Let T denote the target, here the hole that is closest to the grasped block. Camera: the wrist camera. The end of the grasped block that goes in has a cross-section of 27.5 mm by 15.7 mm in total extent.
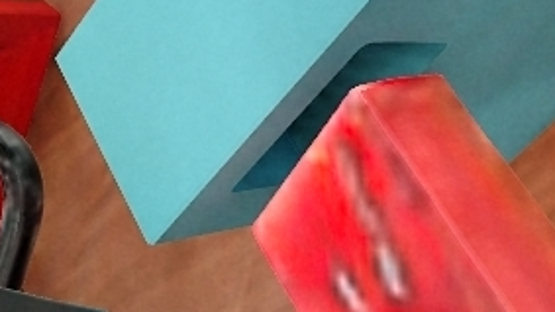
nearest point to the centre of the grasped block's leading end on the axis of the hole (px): x=355, y=141
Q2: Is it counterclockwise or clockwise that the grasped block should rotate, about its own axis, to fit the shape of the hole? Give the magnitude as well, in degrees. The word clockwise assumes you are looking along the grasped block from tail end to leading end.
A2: 7° clockwise
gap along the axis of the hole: 3.8 mm
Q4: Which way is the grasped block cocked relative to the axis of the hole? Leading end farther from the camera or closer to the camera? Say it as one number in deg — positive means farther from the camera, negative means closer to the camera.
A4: 2
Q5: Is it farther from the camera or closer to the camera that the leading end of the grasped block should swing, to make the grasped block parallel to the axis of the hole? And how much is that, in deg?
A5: 2° closer
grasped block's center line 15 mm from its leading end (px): x=407, y=248
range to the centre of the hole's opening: 12.5 cm
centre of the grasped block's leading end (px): x=342, y=148
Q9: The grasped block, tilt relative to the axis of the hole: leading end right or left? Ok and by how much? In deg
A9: 1° left
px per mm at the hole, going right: 8.1
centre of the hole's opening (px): x=340, y=117
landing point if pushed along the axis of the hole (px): x=327, y=124
